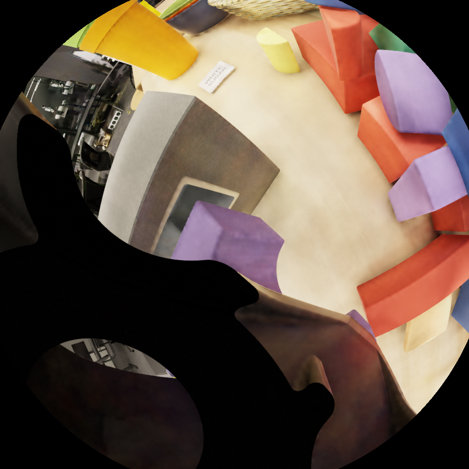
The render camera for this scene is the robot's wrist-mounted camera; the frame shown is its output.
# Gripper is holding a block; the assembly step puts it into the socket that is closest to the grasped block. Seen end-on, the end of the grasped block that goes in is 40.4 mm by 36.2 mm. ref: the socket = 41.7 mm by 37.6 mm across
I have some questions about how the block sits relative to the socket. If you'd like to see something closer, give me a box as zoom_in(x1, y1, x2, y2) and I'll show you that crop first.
zoom_in(110, 110, 330, 330)
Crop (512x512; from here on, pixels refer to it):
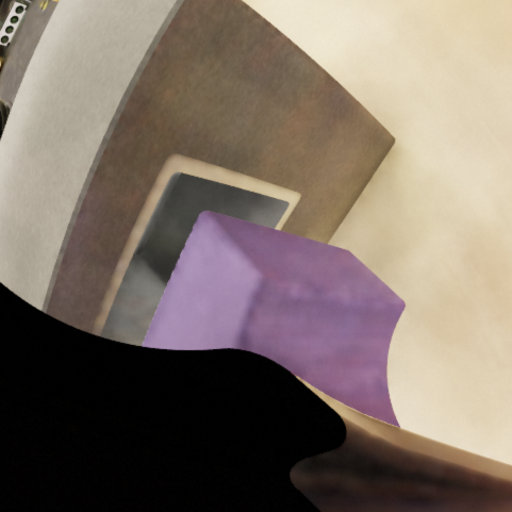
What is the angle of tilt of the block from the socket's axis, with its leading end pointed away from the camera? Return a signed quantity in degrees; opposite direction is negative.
15
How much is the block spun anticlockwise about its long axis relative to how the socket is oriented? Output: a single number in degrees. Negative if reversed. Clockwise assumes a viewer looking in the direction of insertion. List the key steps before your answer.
Across its leading end, its midline runs from (198, 387) to (287, 229)
Matched to the socket, that would run from (195, 387) to (290, 230)
So it's rolled about 3° anticlockwise
=> 3
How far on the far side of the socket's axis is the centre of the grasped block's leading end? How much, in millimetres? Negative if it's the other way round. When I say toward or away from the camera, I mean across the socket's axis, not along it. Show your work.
Leading end at (237, 317), socket at (195, 273)
Gap along the axis ≈ 15.0 mm
Pushed straight in, it lands at (192, 270)
Its miss has a component of 4.0 px nearer to the camera
Scale that way ≈ 2.61 px/mm
Offset = 4.0 / 2.61 = 1.5 mm
=> -1.5
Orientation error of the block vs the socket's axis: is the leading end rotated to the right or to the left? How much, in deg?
right, 8°
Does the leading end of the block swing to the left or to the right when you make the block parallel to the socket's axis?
left
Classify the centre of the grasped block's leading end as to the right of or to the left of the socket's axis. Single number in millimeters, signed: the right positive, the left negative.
-0.2
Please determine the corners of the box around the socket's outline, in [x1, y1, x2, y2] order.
[92, 170, 291, 355]
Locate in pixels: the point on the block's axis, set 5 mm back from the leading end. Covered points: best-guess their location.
(249, 334)
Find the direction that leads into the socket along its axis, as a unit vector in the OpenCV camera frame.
[-0.69, -0.62, 0.38]
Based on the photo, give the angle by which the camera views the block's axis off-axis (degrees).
51°
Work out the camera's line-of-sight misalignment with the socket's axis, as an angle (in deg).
57°
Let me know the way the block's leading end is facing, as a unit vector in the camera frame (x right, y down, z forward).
[-0.52, -0.60, 0.61]
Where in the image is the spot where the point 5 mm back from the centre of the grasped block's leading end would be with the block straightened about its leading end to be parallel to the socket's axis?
(254, 334)
